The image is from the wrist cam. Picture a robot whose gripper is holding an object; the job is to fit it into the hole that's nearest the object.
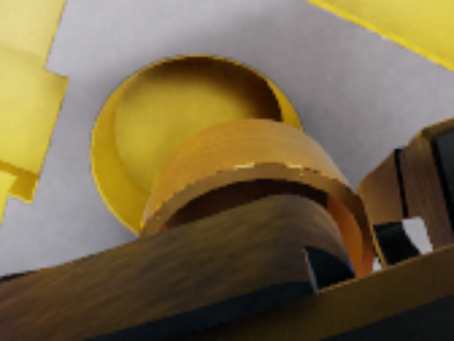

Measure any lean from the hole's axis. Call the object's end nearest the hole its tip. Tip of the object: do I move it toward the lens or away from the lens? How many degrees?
Away from the lens, 9°
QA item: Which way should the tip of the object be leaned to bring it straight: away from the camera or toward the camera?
The tip should be leaned 9° away from the camera.
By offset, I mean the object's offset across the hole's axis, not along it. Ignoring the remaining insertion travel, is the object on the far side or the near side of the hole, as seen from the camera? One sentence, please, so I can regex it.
It is on the far side.
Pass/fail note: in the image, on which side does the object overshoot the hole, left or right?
Right
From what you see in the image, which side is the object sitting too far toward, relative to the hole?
The right
